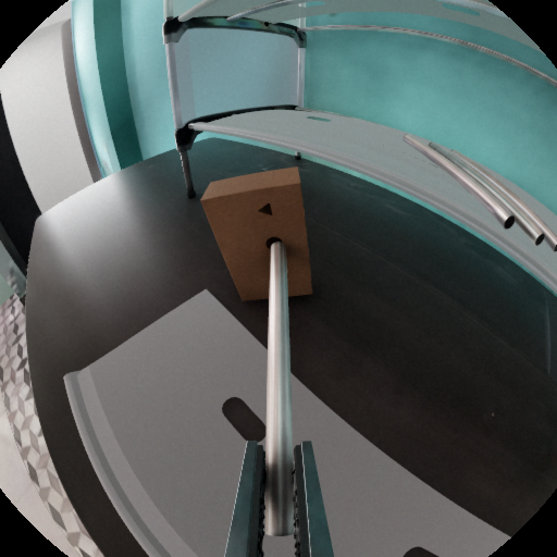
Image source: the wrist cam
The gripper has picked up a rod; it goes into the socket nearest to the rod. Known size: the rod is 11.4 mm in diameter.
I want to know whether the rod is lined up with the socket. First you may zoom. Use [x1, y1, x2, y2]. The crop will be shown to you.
[230, 210, 340, 320]
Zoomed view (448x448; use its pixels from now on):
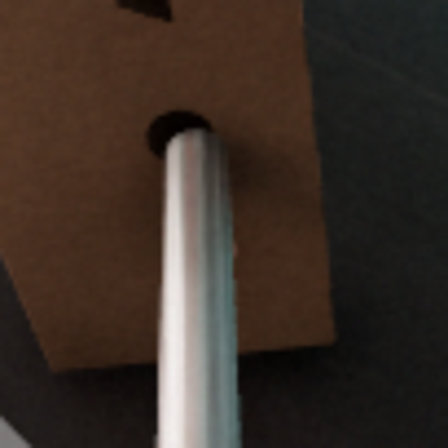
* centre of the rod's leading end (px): [197, 153]
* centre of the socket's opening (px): [180, 137]
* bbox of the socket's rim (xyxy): [146, 110, 214, 164]
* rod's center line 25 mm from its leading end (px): [197, 247]
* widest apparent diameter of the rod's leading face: 62 px
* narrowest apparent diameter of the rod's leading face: 49 px
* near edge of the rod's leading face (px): [197, 128]
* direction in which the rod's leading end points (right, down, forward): [0.00, -0.72, 0.70]
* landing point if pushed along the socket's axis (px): [197, 149]
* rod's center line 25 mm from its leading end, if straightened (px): [196, 249]
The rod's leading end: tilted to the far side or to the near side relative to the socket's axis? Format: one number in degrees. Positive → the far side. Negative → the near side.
1
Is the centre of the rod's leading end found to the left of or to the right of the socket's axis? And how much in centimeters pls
0.31 cm right
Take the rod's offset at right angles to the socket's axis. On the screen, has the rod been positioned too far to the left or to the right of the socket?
It has been positioned too far to the right.
